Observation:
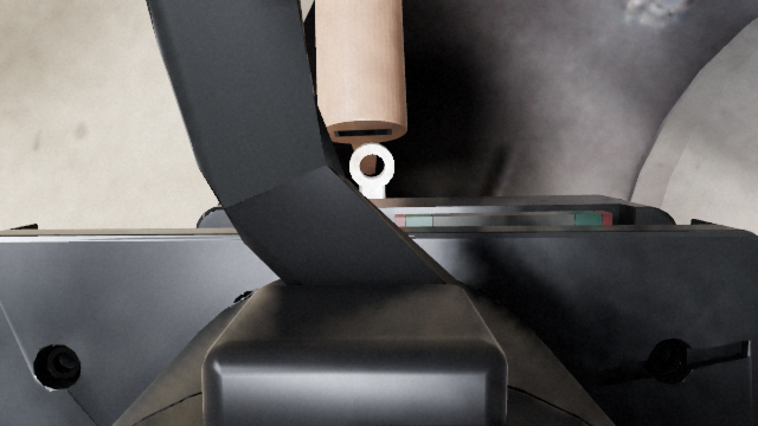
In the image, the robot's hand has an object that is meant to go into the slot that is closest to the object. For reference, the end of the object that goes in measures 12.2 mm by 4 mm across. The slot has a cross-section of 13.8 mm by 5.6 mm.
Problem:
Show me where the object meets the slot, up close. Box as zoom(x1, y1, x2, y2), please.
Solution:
zoom(300, 110, 420, 230)
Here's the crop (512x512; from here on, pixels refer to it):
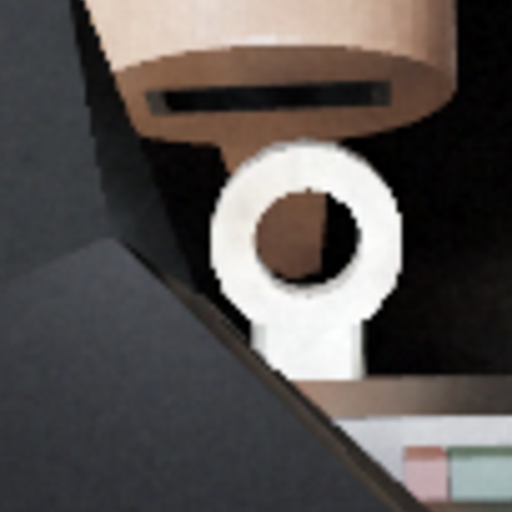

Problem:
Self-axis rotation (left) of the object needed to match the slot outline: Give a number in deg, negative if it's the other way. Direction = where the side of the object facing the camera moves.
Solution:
2

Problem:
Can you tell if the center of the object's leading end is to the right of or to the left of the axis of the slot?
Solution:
Right

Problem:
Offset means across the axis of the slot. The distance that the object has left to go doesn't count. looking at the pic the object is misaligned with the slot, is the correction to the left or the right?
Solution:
to the left

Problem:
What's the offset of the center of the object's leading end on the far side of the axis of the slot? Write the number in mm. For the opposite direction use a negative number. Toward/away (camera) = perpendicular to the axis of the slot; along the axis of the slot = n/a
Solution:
-3.8

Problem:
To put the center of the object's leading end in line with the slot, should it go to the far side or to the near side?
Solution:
Far side

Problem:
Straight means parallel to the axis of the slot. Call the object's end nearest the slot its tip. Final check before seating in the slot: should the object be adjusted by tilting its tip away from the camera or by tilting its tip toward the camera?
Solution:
It should be adjusted by tilting its tip 21° away from the camera.

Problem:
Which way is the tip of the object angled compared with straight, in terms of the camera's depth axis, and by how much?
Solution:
Toward the camera, 21°
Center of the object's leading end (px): [305, 143]
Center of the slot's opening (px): [268, 98]
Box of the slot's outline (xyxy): [161, 82, 372, 113]
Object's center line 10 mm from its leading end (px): [307, 296]
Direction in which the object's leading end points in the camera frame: [-0.02, -0.97, -0.24]
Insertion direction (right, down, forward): [-0.04, -0.99, 0.13]
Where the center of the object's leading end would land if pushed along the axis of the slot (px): [302, 81]
